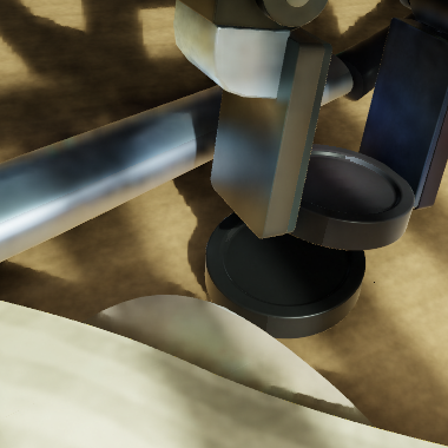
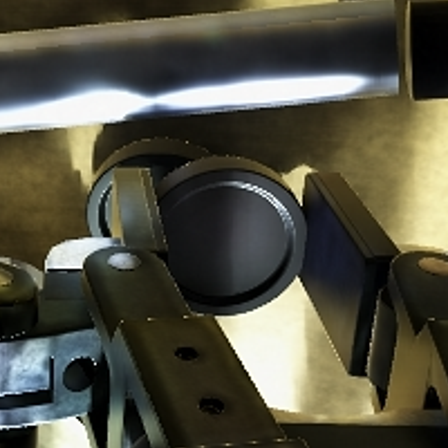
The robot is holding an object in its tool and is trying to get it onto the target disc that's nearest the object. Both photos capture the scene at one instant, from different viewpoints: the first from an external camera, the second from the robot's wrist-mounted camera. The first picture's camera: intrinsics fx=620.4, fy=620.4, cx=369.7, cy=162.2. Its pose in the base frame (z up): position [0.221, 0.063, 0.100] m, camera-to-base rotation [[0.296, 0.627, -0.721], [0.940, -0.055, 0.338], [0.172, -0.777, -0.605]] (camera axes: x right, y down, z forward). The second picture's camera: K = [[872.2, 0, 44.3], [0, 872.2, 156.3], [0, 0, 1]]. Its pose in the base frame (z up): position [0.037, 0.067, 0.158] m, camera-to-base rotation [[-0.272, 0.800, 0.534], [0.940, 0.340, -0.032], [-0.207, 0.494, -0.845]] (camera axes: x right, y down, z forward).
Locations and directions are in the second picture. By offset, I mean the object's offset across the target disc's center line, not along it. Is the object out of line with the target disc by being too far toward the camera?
Yes

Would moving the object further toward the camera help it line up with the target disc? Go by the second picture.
No

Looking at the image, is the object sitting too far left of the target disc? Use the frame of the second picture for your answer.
No

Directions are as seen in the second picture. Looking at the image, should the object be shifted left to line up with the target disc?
Yes

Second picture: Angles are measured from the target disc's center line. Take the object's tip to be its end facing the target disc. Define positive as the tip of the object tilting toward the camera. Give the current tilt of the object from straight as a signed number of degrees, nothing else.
-8.2

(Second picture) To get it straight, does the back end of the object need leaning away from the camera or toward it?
Away from the camera

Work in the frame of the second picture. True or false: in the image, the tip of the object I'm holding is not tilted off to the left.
False

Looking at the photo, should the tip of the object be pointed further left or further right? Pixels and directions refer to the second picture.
It should be pointed further right.
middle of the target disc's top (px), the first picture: [287, 252]
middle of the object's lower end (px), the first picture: [332, 206]
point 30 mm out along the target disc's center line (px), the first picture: [303, 132]
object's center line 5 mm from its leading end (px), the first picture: [337, 185]
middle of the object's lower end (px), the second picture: [218, 230]
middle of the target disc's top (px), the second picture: [161, 220]
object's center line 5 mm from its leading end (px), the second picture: [223, 242]
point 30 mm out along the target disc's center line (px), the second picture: [145, 314]
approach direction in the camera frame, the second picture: [0.21, -0.49, 0.84]
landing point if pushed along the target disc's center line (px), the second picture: [219, 214]
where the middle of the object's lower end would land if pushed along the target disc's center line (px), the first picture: [328, 226]
